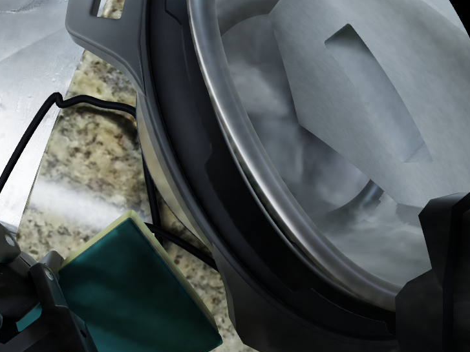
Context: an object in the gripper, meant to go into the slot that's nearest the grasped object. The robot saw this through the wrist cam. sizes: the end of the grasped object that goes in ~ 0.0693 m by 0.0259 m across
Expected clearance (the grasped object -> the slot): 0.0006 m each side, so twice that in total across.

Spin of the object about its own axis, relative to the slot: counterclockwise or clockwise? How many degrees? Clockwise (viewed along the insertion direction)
Clockwise, 5 degrees
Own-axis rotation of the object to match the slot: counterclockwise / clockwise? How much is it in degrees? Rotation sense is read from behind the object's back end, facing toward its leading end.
Counterclockwise, 5 degrees
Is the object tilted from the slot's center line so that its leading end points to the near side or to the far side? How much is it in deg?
Near side, 4 degrees
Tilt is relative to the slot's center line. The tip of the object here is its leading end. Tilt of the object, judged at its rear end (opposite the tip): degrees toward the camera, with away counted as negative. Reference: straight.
-4°
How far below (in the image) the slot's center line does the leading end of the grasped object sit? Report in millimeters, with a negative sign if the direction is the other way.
+2
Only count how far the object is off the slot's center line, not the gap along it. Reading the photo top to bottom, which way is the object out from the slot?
Toward the bottom
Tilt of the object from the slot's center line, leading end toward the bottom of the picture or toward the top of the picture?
Down
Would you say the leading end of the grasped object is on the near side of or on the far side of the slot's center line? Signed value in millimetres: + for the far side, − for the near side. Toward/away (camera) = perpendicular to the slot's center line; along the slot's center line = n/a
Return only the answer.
+8
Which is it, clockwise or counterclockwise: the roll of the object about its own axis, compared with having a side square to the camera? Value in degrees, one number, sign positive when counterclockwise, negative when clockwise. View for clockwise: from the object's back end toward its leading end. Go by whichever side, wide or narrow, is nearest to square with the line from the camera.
-21
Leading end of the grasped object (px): (179, 273)
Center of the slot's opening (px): (381, 97)
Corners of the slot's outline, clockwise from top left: (321, 42), (348, 22), (435, 162), (400, 162)
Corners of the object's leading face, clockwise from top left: (132, 205), (216, 316), (225, 344), (129, 218)
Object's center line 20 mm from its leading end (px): (142, 299)
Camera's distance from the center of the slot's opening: 18.5 cm
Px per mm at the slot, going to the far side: 1.2
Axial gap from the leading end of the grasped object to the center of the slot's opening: 126 mm
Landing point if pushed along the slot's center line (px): (376, 107)
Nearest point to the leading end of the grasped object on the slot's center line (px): (176, 271)
